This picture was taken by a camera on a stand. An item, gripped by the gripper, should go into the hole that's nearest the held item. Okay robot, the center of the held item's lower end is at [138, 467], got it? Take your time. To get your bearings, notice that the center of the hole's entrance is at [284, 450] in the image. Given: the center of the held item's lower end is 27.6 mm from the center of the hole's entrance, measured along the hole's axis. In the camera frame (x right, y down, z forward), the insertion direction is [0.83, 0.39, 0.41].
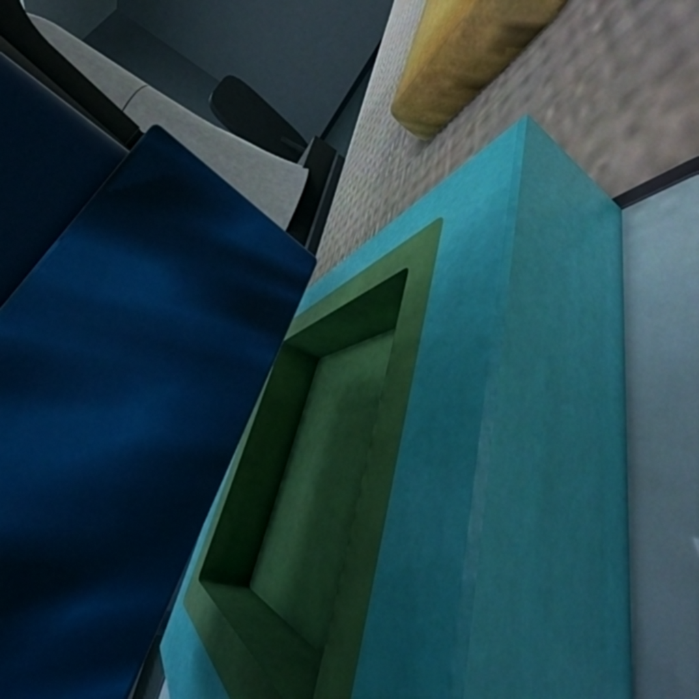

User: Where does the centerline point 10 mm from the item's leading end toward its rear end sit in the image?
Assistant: [74, 446]
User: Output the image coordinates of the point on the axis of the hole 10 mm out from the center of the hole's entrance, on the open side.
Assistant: [243, 437]
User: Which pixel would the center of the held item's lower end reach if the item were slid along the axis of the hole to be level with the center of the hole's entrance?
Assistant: [286, 504]
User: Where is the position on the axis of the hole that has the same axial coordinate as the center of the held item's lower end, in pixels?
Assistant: [160, 411]
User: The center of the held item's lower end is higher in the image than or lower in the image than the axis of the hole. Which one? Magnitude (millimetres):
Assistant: 10 mm lower
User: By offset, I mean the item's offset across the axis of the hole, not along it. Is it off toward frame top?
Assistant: No
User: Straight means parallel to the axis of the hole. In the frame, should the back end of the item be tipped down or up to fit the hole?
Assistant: down
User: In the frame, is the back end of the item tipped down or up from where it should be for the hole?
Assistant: up
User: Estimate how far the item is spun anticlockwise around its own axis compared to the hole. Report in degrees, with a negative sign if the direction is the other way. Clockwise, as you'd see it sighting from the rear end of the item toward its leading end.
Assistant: 0.1
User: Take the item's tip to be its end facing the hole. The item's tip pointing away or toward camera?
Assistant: away
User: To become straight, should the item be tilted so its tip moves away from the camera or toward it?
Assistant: It should be tilted so its tip moves toward the camera.
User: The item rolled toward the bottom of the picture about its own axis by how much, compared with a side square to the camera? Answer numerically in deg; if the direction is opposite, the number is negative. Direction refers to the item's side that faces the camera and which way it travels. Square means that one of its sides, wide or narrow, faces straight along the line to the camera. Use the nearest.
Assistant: 1.9
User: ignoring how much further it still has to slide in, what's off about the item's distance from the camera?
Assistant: it's too close
